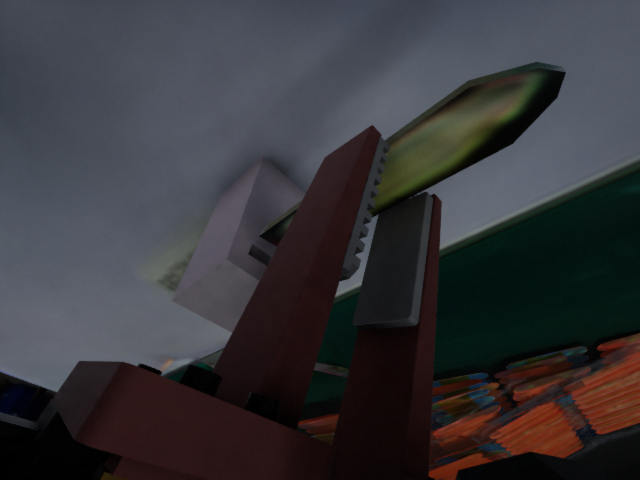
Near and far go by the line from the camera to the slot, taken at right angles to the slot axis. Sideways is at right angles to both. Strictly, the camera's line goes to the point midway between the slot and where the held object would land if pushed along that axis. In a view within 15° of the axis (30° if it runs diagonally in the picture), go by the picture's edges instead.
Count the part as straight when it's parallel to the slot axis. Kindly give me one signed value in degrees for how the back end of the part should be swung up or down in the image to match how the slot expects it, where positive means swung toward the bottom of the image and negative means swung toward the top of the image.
-2°

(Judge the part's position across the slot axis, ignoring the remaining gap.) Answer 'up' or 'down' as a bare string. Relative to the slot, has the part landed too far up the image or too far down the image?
up

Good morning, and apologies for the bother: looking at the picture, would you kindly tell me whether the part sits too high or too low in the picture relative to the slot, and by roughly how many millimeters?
Too high, by 3.6 mm

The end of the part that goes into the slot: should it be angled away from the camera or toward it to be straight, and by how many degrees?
Toward the camera, 10°
